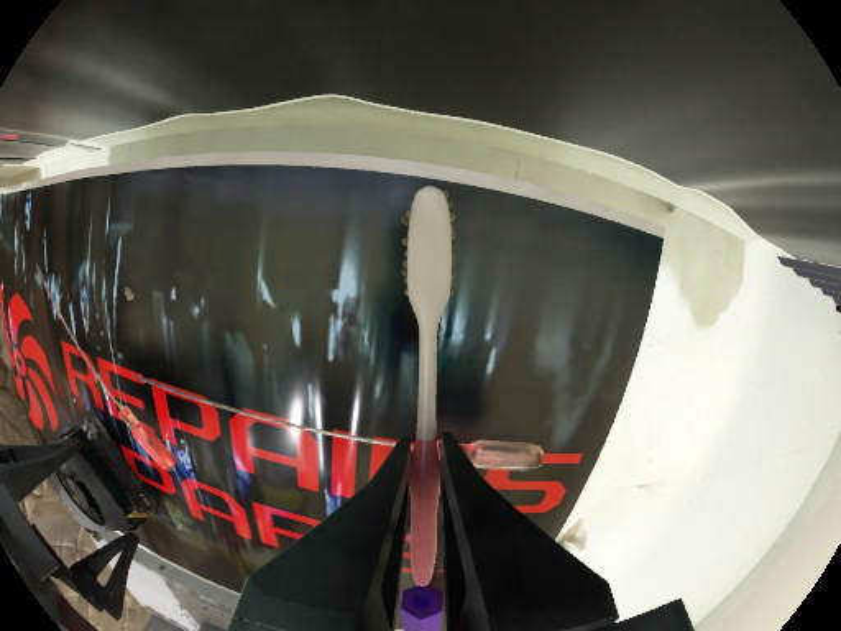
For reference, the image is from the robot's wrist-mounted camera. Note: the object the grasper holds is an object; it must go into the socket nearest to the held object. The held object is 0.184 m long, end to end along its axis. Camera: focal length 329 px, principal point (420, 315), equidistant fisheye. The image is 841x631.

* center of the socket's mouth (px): (422, 601)
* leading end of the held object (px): (422, 584)
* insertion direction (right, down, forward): [0.01, 0.97, 0.23]
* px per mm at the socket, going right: 1.7
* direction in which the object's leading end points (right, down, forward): [-0.01, 0.95, 0.31]
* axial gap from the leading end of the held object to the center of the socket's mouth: 29 mm
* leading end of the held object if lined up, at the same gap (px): (422, 579)
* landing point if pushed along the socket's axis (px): (422, 605)
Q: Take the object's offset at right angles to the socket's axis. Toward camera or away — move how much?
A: 4 mm away from the camera.
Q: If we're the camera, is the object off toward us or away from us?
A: toward us
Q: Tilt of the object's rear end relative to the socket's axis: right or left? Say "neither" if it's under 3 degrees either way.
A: neither
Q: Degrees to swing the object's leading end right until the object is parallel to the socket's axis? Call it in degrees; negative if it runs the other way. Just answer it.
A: 1
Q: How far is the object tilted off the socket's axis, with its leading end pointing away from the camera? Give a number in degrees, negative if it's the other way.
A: 5
